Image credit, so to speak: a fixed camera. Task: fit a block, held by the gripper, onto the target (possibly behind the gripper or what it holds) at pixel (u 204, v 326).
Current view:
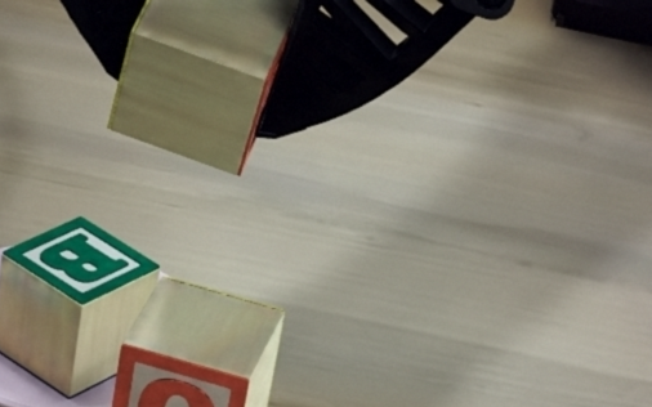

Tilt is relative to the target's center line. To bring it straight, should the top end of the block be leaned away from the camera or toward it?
Lean it 13 degrees away from the camera.
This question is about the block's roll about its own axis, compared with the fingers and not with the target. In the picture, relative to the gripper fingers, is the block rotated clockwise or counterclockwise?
It's rotated counterclockwise.
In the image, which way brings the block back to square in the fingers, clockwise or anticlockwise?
clockwise
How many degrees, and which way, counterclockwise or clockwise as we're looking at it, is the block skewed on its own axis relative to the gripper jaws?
2 degrees counterclockwise
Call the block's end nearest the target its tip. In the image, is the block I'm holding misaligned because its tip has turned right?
No
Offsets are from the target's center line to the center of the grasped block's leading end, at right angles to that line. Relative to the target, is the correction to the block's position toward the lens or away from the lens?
Toward the lens
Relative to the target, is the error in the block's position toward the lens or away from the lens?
Away from the lens
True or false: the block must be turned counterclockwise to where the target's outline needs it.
False
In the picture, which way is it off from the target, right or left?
left
